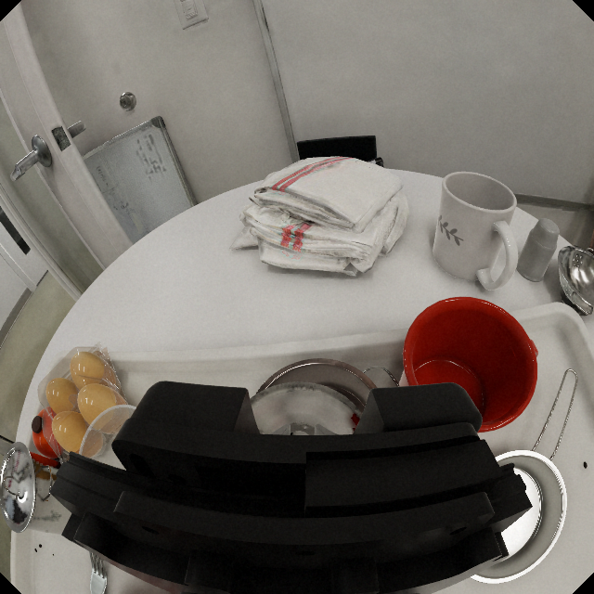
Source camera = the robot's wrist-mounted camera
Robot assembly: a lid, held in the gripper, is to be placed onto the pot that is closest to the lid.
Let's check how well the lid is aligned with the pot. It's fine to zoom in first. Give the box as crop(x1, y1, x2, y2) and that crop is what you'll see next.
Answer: crop(120, 244, 470, 594)
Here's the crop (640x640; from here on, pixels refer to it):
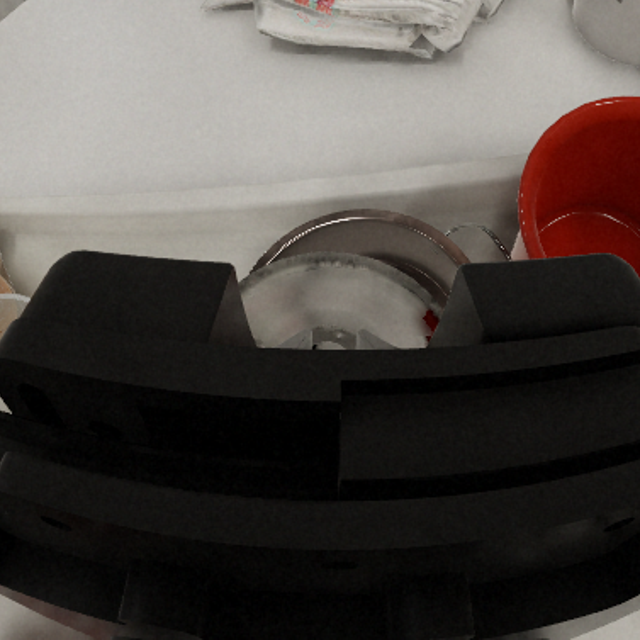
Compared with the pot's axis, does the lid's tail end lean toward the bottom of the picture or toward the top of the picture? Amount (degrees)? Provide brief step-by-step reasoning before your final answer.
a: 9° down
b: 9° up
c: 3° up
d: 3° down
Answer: Leading end at [327, 373]
10 mm back along its center line: [327, 367]
If it were straight, that would be at [321, 368]
The difference has a component of 1.6 px toward the top of the picture
At about 3.0 px/mm, that's 1.6 / 3.0 = 0.5 mm
Its tail end leans asin(0.5 / 10) = 3° that way, so its leading end points toward the bottom of the picture
Answer: c
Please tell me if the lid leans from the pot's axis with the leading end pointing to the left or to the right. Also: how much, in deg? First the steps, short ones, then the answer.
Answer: Leading end at [327, 373]
10 mm back along its center line: [327, 367]
If it were straight, that would be at [321, 368]
The difference has a component of 5.7 px to the right
At about 3.14 px/mm, that's 5.7 / 3.14 = 1.8 mm
Its tail end leans asin(1.8 / 10) = 10° that way, so its leading end points to the left
Answer: left, 10°
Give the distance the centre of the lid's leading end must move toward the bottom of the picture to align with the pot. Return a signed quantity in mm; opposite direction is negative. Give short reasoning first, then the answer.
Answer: Leading end at [327, 373], pot at [356, 325]
Gap along the axis ≈ 15.2 mm
Pushed straight on, it lands at [335, 379]
Its miss has a component of 53.2 px toward the bottom of the picture
Scale that way ≈ 2.59 px/mm
Offset = 53.2 / 2.59 = 20.5 mm
Answer: -20.5
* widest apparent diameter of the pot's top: 263 px
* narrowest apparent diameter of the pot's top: 243 px
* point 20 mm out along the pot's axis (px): [348, 311]
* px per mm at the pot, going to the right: 2.7
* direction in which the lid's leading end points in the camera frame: [0.01, 0.68, 0.73]
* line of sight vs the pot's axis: 16°
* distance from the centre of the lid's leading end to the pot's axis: 22.1 mm
